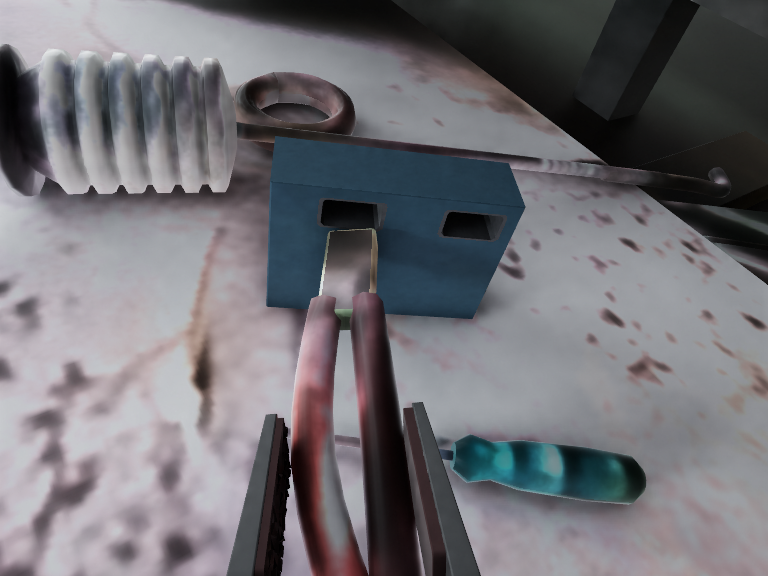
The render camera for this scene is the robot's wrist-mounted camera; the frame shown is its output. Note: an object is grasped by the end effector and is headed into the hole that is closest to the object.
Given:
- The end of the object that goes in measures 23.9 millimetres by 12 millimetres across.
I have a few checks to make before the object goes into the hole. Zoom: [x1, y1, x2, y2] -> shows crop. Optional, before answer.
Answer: [210, 150, 490, 430]
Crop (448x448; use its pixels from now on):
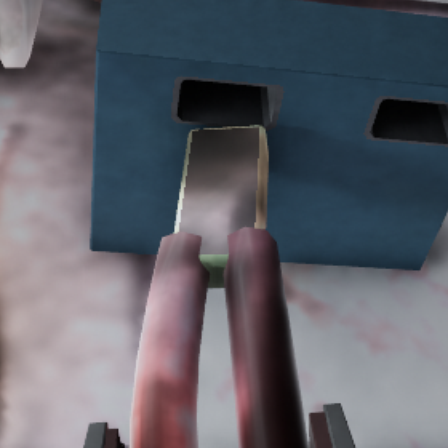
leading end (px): [226, 140]
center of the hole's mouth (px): [226, 104]
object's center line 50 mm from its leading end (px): [230, 266]
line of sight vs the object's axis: 38 degrees
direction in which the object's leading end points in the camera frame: [-0.06, -0.69, 0.72]
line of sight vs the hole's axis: 40 degrees
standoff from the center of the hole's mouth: 3 mm
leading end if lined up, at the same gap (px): [227, 110]
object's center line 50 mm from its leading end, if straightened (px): [232, 277]
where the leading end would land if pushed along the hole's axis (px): [226, 134]
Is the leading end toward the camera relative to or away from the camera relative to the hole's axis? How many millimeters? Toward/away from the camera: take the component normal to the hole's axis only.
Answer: away, 11 mm
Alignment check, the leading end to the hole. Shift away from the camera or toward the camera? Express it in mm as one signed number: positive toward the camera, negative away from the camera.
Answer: 11
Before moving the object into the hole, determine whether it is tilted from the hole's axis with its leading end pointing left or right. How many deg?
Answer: right, 1 degree
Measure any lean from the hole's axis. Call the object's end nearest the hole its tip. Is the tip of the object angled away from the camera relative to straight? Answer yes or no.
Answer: yes
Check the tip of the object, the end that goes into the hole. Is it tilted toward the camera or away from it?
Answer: Away from it
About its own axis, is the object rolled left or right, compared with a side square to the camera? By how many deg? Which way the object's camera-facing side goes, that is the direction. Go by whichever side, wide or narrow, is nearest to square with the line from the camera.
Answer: left, 6 degrees
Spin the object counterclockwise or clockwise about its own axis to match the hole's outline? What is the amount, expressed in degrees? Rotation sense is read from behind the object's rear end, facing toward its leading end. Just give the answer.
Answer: clockwise, 15 degrees
